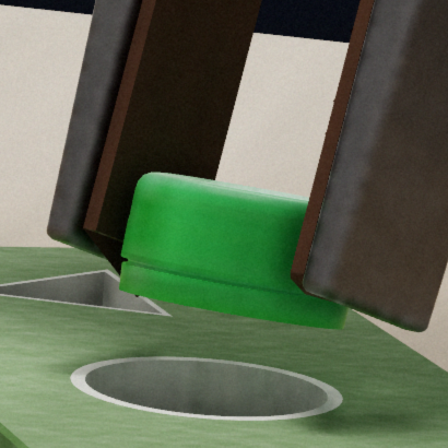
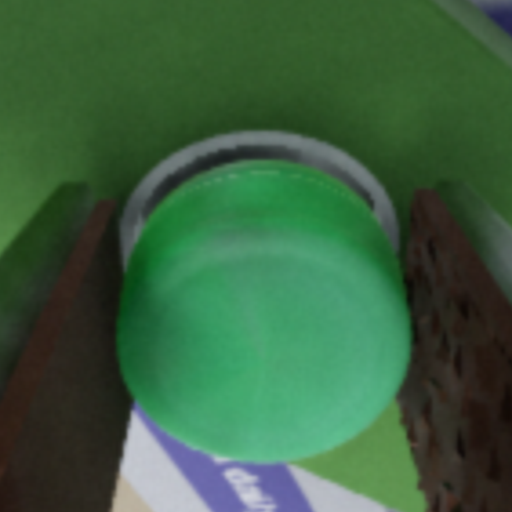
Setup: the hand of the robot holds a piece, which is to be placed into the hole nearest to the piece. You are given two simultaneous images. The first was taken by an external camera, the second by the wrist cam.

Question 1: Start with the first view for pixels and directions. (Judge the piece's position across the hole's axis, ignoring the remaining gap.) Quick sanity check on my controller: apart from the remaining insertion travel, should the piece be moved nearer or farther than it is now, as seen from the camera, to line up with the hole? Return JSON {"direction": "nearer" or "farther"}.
{"direction": "nearer"}

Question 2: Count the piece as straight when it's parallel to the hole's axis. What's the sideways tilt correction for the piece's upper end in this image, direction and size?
Left, 5°

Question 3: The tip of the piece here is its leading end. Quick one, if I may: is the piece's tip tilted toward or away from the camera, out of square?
Toward

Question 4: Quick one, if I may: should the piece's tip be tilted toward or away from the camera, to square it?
Away

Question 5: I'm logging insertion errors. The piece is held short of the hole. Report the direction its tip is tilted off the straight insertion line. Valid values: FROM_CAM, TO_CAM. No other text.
TO_CAM

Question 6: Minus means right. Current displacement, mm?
-2 mm
